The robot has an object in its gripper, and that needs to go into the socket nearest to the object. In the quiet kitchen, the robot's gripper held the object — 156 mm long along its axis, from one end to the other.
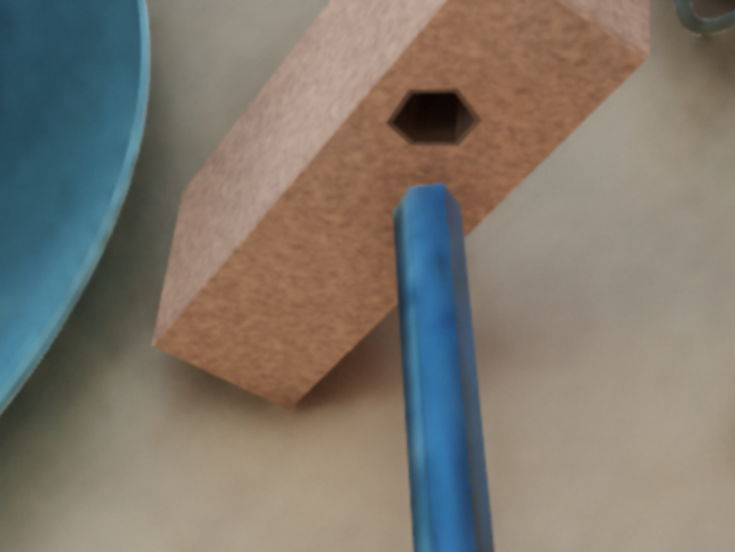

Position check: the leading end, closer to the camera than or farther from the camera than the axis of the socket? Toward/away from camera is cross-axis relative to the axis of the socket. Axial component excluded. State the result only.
Closer

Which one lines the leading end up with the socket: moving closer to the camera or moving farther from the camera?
Farther

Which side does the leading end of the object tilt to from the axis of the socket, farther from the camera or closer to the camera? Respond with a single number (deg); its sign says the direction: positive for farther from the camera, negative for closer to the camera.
3

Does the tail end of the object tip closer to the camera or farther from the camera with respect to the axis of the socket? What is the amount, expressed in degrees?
Closer, 3°

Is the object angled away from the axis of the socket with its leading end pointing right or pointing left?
Left

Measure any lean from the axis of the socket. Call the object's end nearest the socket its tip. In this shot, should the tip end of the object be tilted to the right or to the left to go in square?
It should be tilted to the right.
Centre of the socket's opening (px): [434, 117]
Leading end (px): [426, 202]
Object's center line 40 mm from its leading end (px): [448, 475]
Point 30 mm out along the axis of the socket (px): [417, 307]
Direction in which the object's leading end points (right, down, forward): [-0.06, -0.83, 0.56]

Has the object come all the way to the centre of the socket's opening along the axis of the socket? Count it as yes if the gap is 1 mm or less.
No
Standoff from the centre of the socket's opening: 14.9 mm
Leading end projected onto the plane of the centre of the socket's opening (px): [434, 112]
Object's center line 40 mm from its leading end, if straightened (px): [401, 488]
